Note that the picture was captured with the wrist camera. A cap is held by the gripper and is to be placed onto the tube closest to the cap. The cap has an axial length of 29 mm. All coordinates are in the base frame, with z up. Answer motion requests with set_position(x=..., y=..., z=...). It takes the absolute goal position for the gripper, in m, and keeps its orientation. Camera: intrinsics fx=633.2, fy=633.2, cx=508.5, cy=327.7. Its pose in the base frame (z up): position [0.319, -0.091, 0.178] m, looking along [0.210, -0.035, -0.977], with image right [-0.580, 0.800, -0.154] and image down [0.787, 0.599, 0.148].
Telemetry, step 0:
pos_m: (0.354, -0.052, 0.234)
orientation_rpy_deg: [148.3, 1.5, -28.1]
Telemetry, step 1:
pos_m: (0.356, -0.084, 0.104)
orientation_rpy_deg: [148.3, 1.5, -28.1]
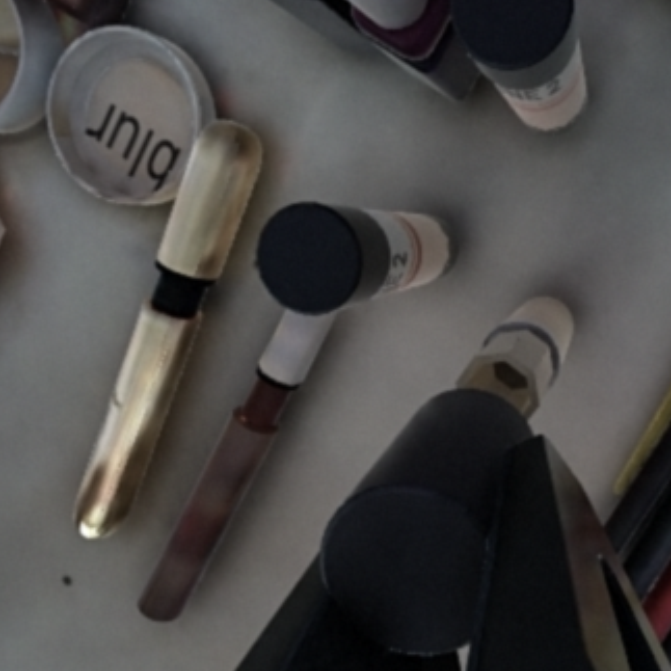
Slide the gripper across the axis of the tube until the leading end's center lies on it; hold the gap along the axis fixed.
set_position(x=0.353, y=-0.086, z=0.104)
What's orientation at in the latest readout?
[148.3, 1.5, -28.1]
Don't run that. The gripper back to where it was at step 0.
set_position(x=0.354, y=-0.052, z=0.234)
